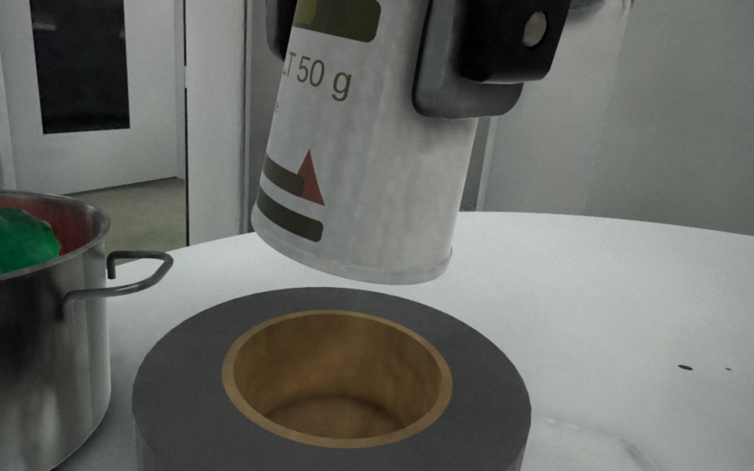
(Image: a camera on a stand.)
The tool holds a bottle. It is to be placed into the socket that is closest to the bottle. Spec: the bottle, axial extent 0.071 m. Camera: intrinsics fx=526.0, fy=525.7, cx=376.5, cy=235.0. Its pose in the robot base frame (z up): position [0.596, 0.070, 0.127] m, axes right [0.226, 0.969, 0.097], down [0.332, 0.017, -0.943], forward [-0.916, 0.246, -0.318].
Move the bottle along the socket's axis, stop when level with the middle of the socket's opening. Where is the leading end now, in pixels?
(340, 362)
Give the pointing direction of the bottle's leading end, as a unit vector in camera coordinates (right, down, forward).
[-0.24, 0.92, 0.32]
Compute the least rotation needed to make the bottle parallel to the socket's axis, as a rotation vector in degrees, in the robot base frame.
[8, -3, 0]
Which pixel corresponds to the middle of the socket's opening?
(339, 364)
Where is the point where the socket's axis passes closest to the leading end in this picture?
(350, 237)
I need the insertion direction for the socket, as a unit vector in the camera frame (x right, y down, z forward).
[-0.10, 0.94, 0.32]
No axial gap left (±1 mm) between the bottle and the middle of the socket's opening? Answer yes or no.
no
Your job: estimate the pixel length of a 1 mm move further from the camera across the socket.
2.4
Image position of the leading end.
(351, 236)
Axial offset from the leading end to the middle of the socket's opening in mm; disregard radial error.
32 mm
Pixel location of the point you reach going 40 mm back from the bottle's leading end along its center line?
(397, 47)
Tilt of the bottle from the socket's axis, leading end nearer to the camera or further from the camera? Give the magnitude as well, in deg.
further, 1.0 degrees
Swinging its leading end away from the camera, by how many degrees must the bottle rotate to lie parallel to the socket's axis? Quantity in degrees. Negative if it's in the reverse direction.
-1.0
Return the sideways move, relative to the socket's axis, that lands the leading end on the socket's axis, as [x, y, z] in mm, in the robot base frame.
[0.9, -0.5, 0.0]
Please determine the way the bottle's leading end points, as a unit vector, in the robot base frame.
[-0.05, -0.13, -0.99]
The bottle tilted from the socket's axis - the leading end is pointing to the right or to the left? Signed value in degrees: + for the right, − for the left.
-8.1
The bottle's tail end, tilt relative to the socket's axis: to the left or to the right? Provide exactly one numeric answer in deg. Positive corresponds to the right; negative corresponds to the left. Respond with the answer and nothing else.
8.1
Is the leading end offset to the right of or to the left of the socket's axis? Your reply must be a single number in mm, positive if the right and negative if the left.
0
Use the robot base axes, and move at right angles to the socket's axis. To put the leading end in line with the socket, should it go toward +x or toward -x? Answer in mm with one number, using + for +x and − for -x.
1
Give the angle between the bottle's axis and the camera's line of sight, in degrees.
70.3 degrees
